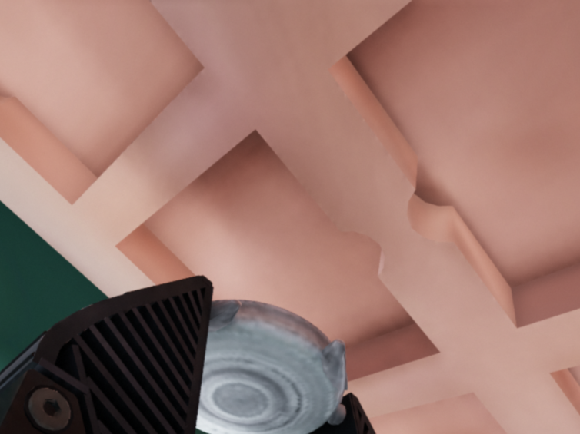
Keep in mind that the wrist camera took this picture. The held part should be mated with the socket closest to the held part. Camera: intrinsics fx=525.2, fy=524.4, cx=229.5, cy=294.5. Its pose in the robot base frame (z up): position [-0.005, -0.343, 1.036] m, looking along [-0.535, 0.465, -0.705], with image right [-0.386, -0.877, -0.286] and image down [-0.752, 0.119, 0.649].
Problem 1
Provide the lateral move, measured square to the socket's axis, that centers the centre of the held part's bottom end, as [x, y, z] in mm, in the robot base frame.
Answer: [-11.0, 7.4, 0.0]
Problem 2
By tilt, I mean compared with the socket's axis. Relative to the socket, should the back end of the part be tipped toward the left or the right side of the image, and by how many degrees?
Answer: Toward the left side, 7 degrees
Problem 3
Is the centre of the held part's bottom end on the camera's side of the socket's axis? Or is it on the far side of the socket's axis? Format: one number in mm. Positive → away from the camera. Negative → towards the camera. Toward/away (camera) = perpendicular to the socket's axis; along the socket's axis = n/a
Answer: -13.2
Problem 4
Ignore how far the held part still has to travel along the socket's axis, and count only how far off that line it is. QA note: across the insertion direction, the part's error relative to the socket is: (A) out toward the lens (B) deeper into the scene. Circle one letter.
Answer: A
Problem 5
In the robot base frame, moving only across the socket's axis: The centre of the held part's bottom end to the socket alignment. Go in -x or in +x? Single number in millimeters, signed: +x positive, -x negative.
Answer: -11.0
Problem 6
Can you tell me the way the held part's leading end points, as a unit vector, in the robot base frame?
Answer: [0.06, 0.11, -0.99]
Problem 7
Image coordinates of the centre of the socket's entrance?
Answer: [271, 294]
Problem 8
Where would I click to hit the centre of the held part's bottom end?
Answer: [246, 362]
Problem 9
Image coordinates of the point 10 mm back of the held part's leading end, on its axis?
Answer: [240, 399]
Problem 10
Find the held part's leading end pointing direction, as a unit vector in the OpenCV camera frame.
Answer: [0.16, -0.68, 0.72]
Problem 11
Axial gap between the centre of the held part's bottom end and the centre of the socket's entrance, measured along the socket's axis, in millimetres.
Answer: 37.4 mm
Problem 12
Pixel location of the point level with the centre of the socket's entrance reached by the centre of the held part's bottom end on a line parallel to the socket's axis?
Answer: [282, 261]
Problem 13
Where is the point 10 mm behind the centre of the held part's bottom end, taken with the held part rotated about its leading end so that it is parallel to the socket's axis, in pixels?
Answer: [234, 397]
